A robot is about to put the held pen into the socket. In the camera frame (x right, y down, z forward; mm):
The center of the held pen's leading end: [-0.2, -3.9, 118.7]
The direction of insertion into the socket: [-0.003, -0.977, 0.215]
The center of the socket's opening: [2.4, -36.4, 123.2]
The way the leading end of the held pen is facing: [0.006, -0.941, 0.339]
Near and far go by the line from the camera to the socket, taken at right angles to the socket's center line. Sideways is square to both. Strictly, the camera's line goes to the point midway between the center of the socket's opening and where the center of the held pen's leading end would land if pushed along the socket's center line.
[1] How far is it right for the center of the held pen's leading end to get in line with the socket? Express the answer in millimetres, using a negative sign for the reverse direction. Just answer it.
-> 3

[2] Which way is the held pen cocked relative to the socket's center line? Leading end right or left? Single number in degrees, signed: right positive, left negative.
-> 0

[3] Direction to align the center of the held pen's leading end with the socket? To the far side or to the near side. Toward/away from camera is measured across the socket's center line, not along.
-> near side

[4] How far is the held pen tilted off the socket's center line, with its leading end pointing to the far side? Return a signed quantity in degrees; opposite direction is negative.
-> 7
